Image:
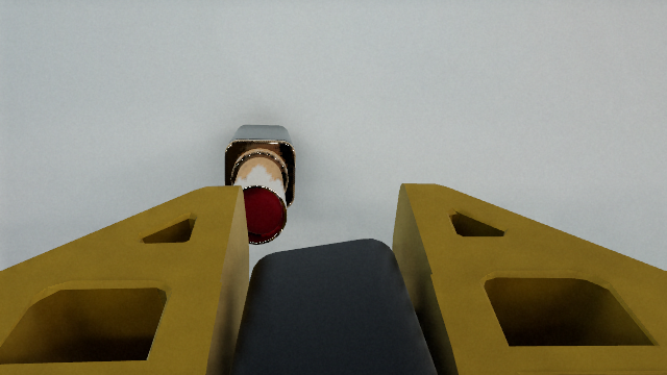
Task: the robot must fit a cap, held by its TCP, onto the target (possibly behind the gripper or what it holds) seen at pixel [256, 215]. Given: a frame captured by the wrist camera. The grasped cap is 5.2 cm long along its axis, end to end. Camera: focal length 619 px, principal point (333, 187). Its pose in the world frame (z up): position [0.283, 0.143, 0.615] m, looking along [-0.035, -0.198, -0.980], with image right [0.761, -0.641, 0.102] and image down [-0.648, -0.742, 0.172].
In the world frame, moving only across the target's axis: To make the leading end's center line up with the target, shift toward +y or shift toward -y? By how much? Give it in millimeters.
+y, 7.8 mm
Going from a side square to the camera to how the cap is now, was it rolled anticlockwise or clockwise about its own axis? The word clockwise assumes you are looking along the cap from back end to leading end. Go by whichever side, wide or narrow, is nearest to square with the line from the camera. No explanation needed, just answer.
Anticlockwise
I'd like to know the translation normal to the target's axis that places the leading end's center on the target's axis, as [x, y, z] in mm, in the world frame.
[-3.9, 7.8, 0.0]
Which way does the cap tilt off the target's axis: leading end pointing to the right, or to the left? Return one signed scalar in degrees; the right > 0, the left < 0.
4
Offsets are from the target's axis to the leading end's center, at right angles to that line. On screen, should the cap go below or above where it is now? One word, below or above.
above
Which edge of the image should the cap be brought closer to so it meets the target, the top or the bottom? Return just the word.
top
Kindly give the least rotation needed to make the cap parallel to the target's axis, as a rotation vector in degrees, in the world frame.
[-2, 6, 0]
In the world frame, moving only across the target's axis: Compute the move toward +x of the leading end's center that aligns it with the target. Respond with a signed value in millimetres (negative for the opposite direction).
-3.9
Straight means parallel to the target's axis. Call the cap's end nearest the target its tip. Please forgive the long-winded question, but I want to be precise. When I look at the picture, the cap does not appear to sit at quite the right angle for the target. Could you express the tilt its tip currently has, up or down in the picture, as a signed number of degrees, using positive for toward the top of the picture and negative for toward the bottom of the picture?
+6°
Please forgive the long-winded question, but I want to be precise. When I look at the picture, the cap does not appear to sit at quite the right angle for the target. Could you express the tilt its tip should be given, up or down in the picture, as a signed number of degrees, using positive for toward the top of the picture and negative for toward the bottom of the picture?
-6°
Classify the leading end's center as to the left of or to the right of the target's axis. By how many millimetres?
Right, 8.0 mm
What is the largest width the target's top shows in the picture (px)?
63 px
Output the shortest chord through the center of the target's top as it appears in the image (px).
60 px
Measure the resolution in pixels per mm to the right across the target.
6.7
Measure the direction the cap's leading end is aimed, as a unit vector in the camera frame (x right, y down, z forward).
[-0.04, -0.27, 0.96]
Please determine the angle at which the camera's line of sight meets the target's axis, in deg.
13°
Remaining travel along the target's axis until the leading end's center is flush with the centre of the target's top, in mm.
Hard to tell when looking along the axis: about 24 to 35 mm. A side view would settle it.
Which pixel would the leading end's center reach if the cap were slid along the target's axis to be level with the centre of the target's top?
(310, 236)
